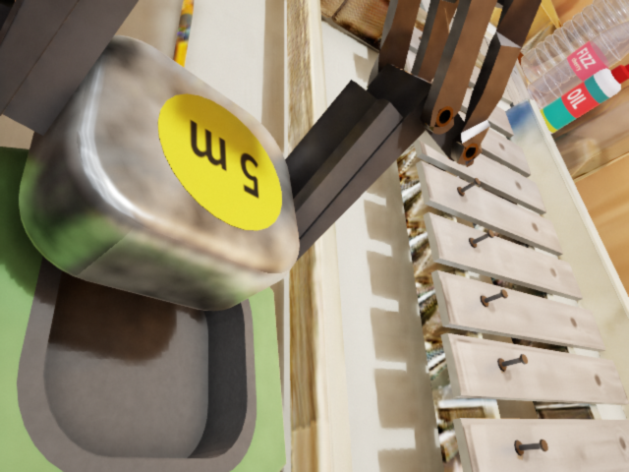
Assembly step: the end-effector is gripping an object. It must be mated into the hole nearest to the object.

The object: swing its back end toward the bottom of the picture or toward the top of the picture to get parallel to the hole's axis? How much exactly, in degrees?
8° down

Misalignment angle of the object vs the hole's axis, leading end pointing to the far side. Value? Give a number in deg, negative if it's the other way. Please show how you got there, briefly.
Leading end at [149, 207]
20 mm back along its center line: [195, 169]
If it were straight, that would be at [206, 177]
The difference has a component of 5.2 px to the near side
At about 2.3 px/mm, that's 5.2 / 2.3 = 2.3 mm
Its back end leans asin(2.3 / 20) = 7° that way, so its leading end points to the far side
Answer: 7
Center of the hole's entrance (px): [170, 336]
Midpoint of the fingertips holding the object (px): [150, 204]
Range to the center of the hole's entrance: 13.1 cm
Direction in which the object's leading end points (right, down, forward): [-0.75, 0.44, 0.49]
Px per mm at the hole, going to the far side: 2.8
